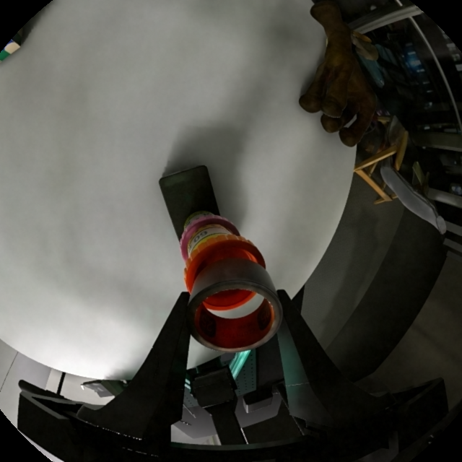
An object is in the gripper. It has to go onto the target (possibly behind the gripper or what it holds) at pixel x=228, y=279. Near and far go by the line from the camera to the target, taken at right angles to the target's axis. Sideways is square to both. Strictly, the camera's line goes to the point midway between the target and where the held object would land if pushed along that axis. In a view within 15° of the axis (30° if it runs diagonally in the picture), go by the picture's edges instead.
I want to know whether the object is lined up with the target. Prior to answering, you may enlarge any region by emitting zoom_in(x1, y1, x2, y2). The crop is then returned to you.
zoom_in(140, 210, 290, 360)
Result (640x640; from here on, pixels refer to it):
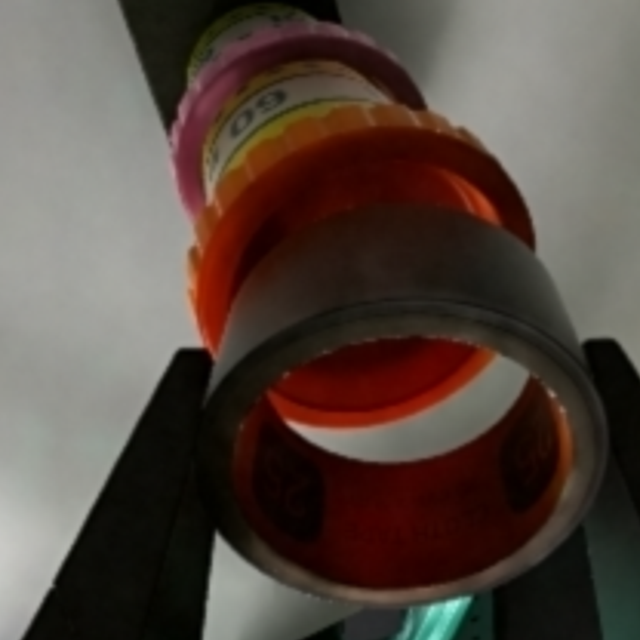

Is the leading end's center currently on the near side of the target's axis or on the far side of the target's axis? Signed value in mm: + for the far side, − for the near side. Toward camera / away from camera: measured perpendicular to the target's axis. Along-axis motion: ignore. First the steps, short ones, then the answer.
Leading end at (396, 356), target at (376, 297)
Gap along the axis ≈ 7.3 mm
Pushed straight on, it lands at (381, 326)
Its miss has a component of 28.5 px to the far side
Scale that way ≈ 5.64 px/mm
Offset = 28.5 / 5.64 = 5.1 mm
Answer: 5.1

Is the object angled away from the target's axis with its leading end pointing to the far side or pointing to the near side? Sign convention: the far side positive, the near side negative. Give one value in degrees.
10

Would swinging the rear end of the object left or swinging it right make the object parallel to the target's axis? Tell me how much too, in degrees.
Right, 12°

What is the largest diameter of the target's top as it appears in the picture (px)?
355 px

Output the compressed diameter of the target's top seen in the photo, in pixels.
286 px

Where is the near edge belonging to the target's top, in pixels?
(302, 152)

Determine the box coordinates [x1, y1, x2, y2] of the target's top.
[196, 129, 537, 432]

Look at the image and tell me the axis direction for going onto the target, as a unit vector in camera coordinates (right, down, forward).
[-0.29, -0.32, 0.90]

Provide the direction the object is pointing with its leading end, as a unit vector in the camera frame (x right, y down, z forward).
[-0.03, -0.26, 0.97]
